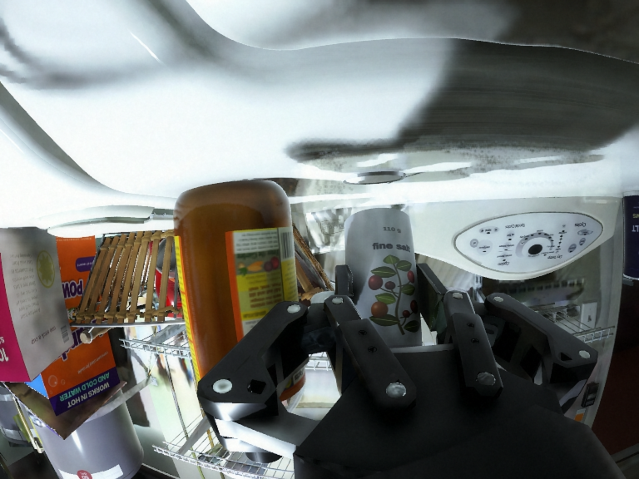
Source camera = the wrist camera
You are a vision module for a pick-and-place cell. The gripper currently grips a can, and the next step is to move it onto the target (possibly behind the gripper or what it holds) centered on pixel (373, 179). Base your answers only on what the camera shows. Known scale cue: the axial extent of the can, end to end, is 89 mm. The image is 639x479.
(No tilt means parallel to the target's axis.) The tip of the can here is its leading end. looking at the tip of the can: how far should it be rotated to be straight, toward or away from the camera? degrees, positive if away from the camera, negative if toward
-26°
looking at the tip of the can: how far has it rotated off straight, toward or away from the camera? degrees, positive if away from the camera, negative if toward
+26°
